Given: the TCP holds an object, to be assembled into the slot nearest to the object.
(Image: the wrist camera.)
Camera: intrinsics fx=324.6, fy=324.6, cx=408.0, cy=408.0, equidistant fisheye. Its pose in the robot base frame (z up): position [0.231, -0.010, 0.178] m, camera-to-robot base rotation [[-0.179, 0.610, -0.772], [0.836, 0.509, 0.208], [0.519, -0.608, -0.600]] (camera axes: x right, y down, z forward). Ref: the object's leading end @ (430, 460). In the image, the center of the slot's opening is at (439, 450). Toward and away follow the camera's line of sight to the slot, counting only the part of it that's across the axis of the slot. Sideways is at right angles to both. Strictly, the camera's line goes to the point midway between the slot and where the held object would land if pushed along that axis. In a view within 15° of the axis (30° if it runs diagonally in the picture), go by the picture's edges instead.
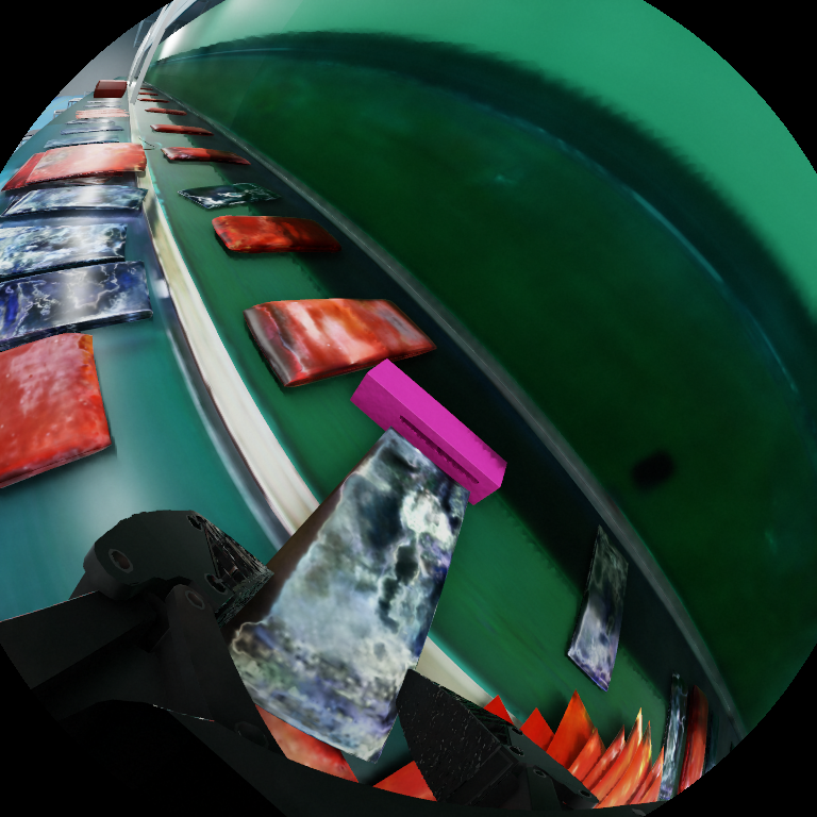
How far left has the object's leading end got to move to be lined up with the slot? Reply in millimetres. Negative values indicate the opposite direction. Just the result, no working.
-1.6
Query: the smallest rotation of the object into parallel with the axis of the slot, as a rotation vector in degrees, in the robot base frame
[3, 9, 0]
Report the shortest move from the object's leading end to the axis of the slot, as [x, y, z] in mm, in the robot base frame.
[0.1, 0.5, 5.1]
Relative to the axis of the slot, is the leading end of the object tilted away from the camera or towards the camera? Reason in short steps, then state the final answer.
If it were straight, the object would be seen about 42° from end-on
It's seen about 33° from end-on
Its tail end leans 42 - 33 = 9° towards the camera, so its leading end points away from the camera
=> away
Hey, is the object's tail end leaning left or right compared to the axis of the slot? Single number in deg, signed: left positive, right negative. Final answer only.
-3
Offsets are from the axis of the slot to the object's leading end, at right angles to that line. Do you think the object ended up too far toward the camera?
No
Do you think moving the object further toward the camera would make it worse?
No
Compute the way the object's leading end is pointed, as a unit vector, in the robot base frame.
[-0.95, 0.26, -0.17]
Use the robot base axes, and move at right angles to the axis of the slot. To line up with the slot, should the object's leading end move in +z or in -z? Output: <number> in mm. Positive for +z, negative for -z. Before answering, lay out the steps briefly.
Move right ≈ 1.6 mm, along [0.27, 0.94, 0.22]
Move away from the camera ≈ -4.9 mm, along [0.06, 0.21, -0.98]
z: 1.6 × 0.22 + -4.9 × -0.98 = 5.2 mm
=> 5.2
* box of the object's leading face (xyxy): [390, 426, 470, 491]
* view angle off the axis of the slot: 40 deg
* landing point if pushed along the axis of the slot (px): (434, 454)
